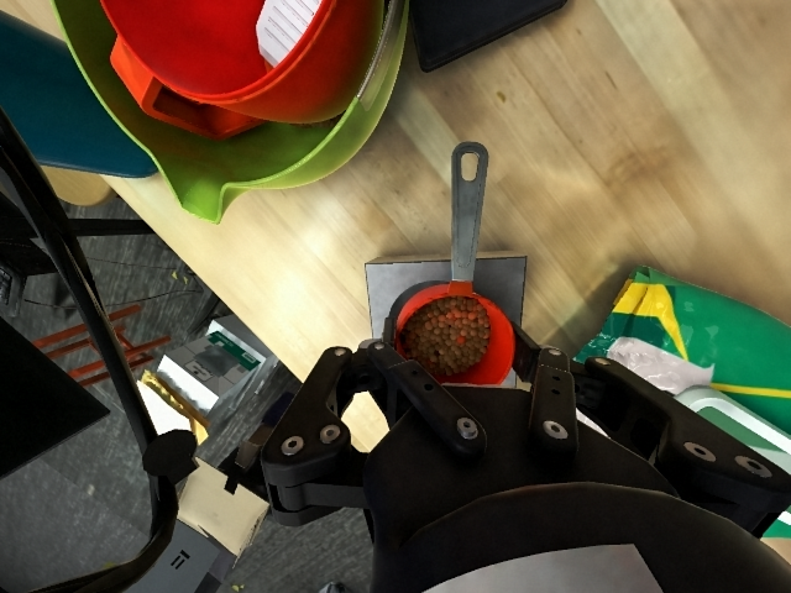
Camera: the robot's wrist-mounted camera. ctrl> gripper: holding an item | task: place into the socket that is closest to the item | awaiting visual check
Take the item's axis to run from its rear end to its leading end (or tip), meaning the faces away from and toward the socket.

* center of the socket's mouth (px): (436, 328)
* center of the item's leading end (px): (444, 331)
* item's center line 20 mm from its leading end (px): (449, 342)
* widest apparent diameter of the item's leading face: 97 px
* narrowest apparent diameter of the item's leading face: 90 px
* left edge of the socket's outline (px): (387, 326)
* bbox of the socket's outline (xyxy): [387, 280, 488, 371]
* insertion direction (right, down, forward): [0.19, -0.28, 0.94]
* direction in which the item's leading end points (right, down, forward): [0.01, -0.20, 0.98]
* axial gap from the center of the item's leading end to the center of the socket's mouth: 10.8 mm
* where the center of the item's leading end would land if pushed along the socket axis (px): (443, 326)
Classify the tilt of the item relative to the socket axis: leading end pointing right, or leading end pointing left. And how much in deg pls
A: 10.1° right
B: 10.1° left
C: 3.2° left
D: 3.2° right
B
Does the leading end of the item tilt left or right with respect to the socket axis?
left
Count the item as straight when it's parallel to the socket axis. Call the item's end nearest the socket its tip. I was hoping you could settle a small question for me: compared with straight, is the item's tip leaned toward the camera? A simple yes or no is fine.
No
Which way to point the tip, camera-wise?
Toward the camera.
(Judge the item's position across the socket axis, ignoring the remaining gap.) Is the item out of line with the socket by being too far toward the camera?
Yes
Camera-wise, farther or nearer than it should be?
Nearer
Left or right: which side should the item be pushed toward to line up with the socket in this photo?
left
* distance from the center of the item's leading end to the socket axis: 6.6 mm
